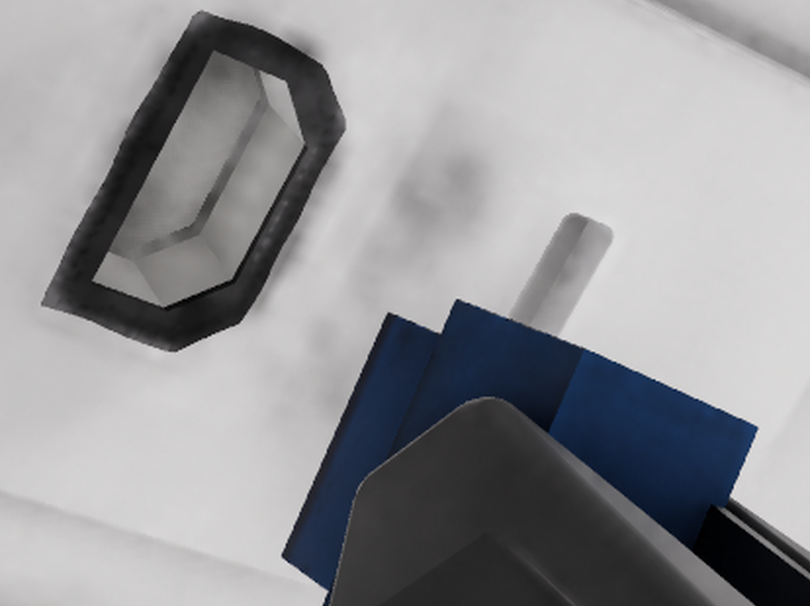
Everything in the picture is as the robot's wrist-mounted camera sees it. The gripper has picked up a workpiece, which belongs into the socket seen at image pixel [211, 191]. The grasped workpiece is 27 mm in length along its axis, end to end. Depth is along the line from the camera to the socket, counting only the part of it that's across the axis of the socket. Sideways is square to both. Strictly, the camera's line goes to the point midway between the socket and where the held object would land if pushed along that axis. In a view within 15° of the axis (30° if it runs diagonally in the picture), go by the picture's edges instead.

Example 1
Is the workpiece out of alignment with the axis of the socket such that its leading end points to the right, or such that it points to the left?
Left
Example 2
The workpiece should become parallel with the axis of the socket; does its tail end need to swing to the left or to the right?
Left
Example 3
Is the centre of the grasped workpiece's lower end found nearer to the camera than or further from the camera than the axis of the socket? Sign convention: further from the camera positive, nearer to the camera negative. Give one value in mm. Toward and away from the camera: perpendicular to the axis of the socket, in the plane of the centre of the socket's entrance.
+11.0
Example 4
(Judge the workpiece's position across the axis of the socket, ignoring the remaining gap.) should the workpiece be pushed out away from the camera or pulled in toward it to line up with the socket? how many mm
pulled in toward the camera, 11.0 mm
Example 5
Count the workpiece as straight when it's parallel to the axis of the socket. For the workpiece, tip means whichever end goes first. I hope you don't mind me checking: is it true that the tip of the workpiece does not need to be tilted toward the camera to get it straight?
No
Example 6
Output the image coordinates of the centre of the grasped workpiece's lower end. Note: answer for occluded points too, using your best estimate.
(386, 455)
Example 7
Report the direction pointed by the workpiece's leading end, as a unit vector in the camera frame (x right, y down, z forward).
[-0.42, -0.13, 0.90]
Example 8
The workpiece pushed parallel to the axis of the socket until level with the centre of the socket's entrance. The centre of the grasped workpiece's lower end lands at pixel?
(280, 312)
